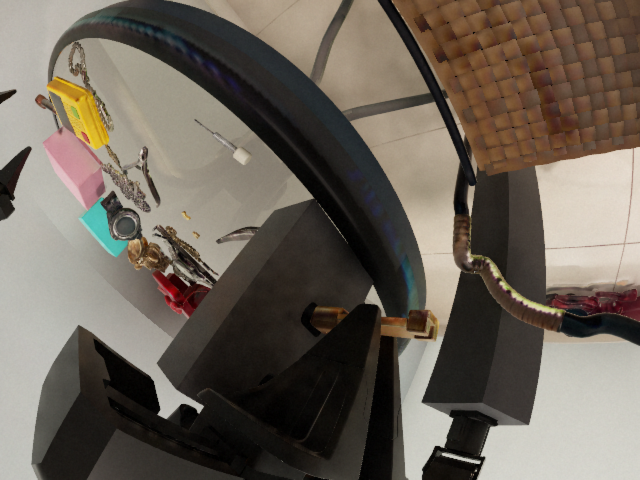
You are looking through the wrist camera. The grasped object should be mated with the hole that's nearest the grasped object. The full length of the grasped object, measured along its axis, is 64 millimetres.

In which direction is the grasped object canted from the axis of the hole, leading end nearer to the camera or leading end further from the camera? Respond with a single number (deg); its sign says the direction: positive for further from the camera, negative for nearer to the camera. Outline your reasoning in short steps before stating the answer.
If it were straight, the grasped object would be seen about 44° from end-on
It's seen about 49° from end-on
Its rear end leans 49 - 44 = 5° further from the camera, so its leading end points nearer to the camera
Answer: -5
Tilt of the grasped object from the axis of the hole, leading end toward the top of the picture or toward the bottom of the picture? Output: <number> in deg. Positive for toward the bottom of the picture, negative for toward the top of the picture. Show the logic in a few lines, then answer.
Leading end at (318, 319)
50 mm back along its center line: (404, 328)
If it were straight, that would be at (399, 329)
The difference has a component of 1.7 px toward the top of the picture
At about 2.31 px/mm, that's 1.7 / 2.31 = 0.7 mm
Its rear end leans asin(0.7 / 50) = 1° that way, so its leading end points toward the bottom of the picture
Answer: 1
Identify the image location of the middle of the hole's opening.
(314, 319)
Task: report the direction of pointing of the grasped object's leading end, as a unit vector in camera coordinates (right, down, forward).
[-0.75, 0.09, 0.66]
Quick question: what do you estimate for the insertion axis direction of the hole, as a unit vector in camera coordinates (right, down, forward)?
[-0.69, 0.10, 0.72]
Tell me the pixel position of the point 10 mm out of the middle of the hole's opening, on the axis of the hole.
(327, 321)
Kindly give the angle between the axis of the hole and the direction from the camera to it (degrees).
43 degrees
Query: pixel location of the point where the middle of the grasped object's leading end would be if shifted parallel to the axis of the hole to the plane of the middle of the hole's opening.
(314, 318)
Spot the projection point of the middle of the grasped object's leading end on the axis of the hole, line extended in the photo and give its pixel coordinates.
(318, 319)
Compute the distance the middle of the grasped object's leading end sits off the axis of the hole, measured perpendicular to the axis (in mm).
0.2 mm
